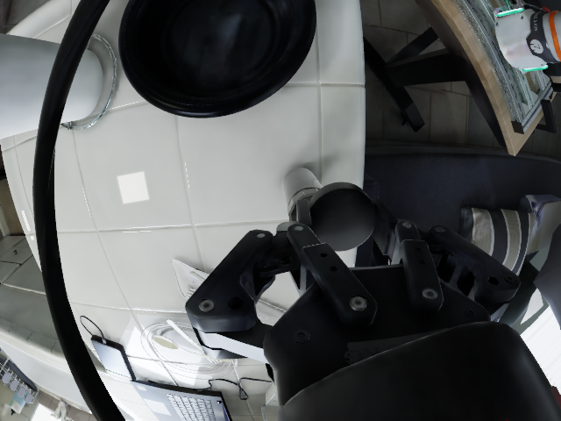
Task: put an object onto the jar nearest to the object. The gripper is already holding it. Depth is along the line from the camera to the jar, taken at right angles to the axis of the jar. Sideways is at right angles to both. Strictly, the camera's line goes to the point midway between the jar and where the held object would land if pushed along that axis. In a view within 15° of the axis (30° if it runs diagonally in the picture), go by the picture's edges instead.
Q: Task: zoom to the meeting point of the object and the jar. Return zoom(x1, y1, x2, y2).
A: zoom(270, 120, 400, 250)
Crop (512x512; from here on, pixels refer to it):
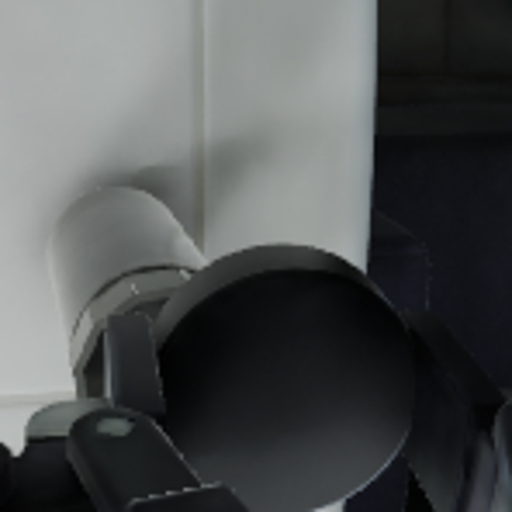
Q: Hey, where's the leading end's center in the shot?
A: (273, 368)
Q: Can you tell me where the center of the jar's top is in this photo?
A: (171, 378)
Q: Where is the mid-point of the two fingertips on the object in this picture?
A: (270, 361)
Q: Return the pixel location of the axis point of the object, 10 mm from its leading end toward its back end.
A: (284, 396)
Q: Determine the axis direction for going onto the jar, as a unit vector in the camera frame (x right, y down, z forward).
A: [-0.06, -0.39, 0.92]
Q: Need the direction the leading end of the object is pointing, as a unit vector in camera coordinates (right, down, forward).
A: [0.04, -0.44, 0.90]
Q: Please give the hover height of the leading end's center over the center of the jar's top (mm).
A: 28.5
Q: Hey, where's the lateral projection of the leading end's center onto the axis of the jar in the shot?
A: (200, 445)
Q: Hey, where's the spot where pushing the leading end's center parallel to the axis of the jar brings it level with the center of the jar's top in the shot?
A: (234, 310)
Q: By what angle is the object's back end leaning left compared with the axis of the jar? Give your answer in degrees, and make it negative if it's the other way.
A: 7
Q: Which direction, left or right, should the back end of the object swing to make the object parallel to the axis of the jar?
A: right
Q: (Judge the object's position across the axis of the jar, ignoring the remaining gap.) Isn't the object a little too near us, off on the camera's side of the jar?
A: Yes
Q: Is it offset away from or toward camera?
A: Toward
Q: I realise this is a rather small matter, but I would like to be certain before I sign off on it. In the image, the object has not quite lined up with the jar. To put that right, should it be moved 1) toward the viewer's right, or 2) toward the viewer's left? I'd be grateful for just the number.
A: 2
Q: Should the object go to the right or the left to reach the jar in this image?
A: The left
